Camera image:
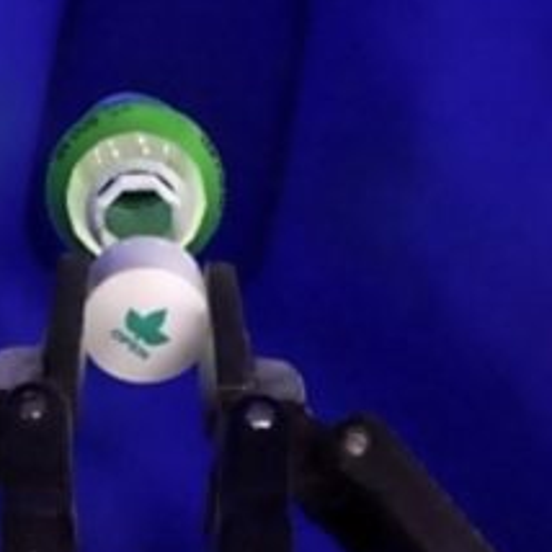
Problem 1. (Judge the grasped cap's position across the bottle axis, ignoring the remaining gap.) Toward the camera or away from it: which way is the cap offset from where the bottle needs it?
Away
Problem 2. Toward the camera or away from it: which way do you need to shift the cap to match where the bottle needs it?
Toward
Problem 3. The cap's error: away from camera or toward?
Away from the camera.
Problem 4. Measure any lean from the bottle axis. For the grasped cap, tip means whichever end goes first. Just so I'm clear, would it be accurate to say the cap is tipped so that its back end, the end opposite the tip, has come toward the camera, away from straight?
No
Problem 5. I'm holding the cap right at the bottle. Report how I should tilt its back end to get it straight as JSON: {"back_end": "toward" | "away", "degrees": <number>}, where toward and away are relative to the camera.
{"back_end": "toward", "degrees": 5}
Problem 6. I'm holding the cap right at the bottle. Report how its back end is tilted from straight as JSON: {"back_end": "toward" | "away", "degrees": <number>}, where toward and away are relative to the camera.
{"back_end": "away", "degrees": 5}
